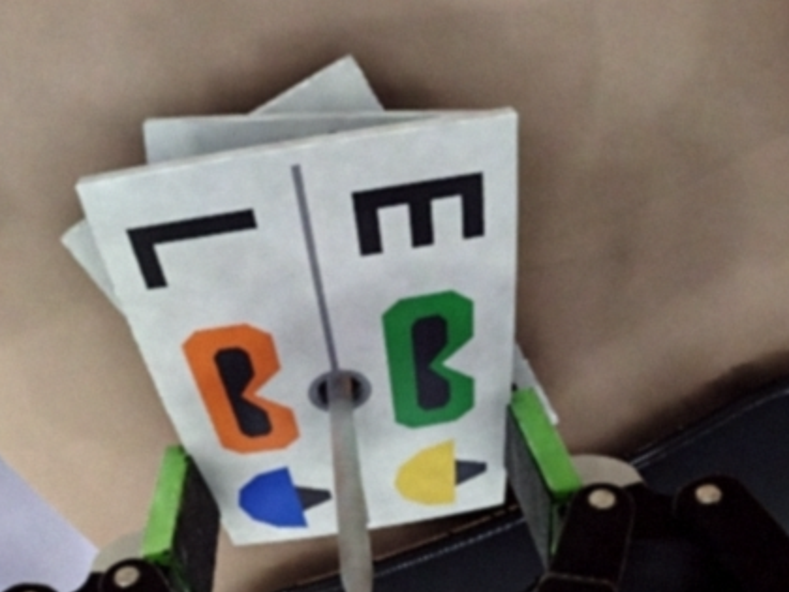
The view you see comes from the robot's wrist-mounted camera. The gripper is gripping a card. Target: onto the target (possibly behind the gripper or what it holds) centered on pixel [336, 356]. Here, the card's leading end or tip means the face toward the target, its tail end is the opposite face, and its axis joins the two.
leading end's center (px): (338, 380)
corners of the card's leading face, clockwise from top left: (79, 176), (511, 105), (500, 494), (234, 535)
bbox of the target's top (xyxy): [140, 112, 520, 517]
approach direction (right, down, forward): [-0.08, -0.42, 0.91]
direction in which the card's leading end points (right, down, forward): [-0.11, -0.52, 0.85]
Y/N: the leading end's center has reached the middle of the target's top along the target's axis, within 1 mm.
no
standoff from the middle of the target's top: 12 mm
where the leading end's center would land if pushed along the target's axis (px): (335, 346)
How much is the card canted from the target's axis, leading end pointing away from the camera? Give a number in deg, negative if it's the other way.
-7
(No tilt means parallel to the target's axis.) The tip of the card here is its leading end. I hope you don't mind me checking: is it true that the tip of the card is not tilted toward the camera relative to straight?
No
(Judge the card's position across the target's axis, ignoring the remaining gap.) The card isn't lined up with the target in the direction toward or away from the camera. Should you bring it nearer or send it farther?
Farther
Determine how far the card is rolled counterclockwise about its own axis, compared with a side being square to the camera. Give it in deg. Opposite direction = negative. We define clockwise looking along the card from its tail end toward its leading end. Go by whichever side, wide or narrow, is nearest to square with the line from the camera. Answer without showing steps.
+3
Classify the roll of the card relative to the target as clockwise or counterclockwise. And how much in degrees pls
counterclockwise, 8°
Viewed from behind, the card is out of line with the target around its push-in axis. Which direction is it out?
Counterclockwise
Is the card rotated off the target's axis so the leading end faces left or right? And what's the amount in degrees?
left, 1°
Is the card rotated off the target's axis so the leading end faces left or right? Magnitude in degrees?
left, 1°
